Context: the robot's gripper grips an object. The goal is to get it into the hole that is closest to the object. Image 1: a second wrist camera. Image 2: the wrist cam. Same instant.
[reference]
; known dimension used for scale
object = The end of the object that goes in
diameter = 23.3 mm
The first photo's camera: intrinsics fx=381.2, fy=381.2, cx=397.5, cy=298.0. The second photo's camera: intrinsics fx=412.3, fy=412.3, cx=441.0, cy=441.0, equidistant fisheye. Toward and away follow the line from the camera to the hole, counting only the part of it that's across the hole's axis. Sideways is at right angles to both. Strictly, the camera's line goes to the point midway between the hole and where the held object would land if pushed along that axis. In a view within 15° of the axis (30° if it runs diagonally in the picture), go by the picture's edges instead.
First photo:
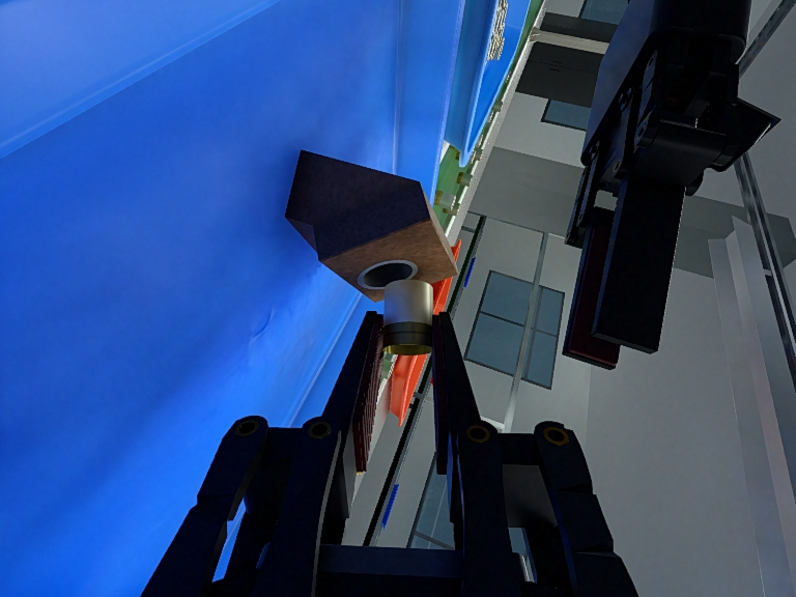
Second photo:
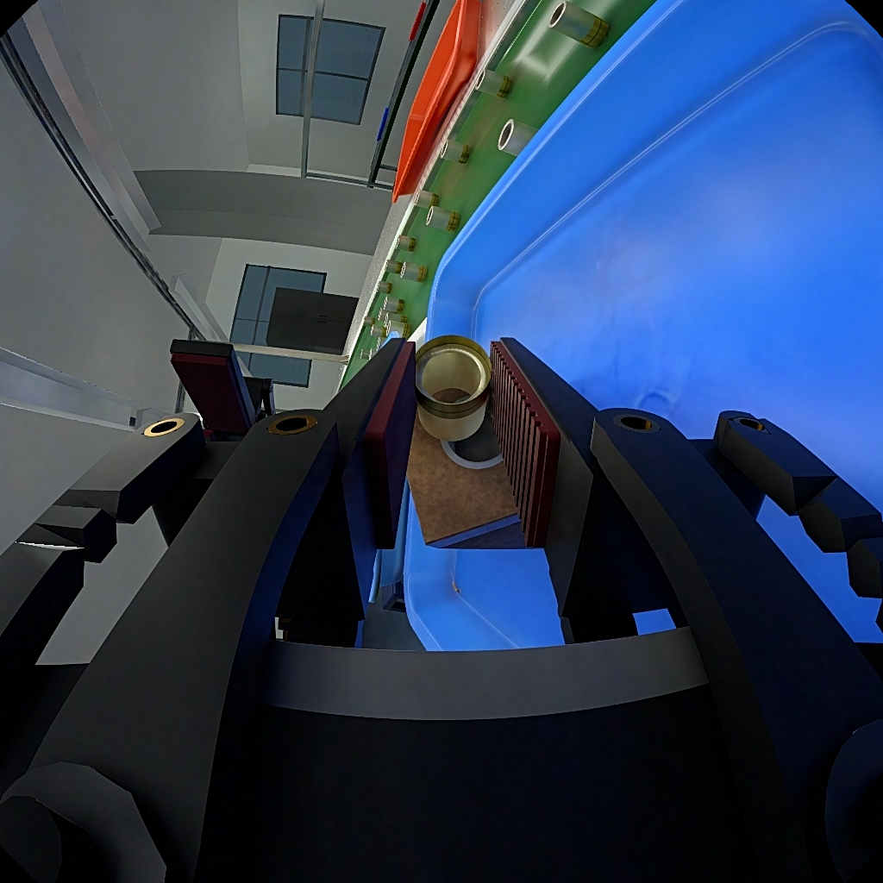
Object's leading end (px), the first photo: (408, 288)
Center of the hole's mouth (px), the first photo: (387, 275)
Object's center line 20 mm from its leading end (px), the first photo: (408, 328)
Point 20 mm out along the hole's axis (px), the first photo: (396, 314)
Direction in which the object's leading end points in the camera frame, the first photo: [0.01, -0.94, 0.35]
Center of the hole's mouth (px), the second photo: (478, 429)
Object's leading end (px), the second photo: (451, 410)
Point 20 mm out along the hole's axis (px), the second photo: (468, 407)
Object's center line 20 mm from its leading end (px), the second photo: (451, 384)
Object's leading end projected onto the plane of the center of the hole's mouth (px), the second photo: (455, 417)
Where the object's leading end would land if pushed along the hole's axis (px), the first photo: (405, 276)

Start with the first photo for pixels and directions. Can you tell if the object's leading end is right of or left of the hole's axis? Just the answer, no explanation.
Right

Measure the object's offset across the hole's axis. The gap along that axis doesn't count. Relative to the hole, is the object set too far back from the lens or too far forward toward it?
Too far back from the lens, 6 mm.

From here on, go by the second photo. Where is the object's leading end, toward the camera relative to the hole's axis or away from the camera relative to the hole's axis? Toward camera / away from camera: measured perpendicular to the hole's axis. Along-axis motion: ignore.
Away

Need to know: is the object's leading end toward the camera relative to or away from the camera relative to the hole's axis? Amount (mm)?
9 mm away
